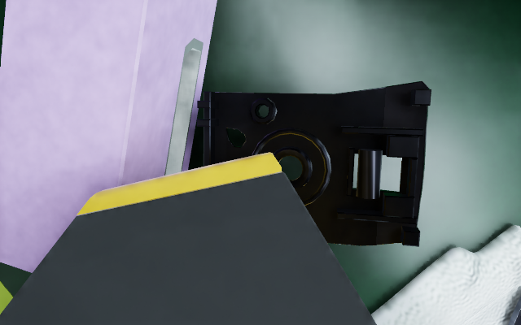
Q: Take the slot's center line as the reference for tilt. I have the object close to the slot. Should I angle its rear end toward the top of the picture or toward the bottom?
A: Bottom
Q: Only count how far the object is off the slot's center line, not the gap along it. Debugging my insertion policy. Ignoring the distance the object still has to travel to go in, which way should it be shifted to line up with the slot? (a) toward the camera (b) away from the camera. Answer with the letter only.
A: b
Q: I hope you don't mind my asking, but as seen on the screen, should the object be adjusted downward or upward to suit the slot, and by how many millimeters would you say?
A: Upward, 10.6 mm
